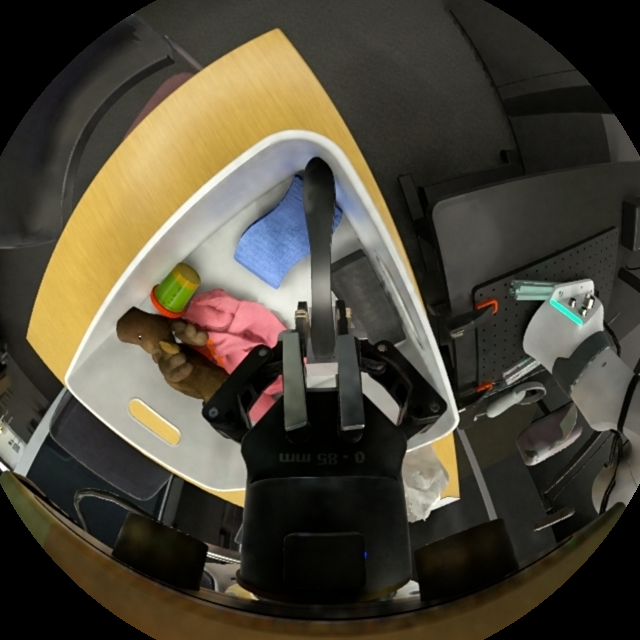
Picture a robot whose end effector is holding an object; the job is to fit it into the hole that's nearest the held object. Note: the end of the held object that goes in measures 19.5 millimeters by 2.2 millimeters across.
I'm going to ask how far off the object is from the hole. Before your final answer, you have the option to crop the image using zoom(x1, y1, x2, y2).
zoom(260, 270, 360, 370)
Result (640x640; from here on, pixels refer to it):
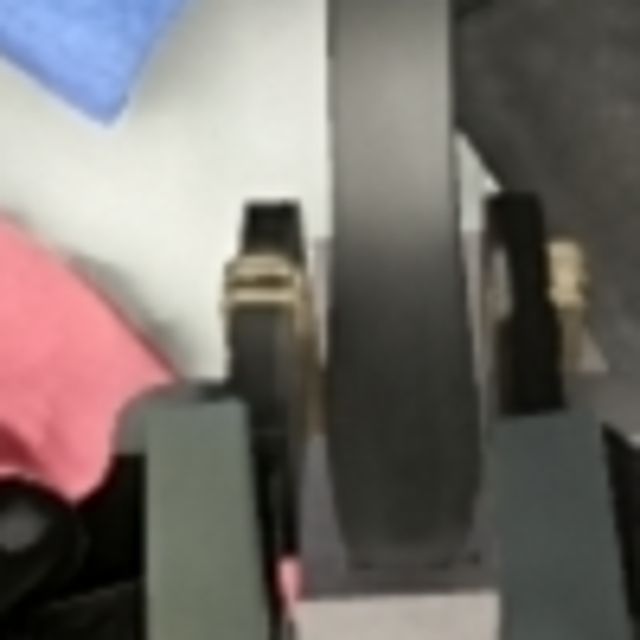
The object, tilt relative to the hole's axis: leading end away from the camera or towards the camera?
away
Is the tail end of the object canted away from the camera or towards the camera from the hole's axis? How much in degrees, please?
towards, 6 degrees
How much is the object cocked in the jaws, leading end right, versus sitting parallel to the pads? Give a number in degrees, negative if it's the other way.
0
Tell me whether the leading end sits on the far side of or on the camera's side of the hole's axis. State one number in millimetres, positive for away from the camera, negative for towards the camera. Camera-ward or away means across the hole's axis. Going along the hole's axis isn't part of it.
-3.3
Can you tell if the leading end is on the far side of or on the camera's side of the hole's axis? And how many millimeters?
camera's side, 3.3 mm
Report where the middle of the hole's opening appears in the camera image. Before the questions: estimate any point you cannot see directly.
(409, 561)
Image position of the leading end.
(406, 565)
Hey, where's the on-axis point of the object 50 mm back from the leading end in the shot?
(400, 289)
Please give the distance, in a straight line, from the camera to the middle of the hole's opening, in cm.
23.2 cm
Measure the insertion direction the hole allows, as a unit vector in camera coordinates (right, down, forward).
[0.05, 0.84, 0.54]
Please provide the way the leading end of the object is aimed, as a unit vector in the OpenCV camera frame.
[0.03, 0.78, 0.63]
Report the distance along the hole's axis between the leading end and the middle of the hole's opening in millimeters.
2.2 mm
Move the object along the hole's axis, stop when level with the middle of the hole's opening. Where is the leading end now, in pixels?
(407, 576)
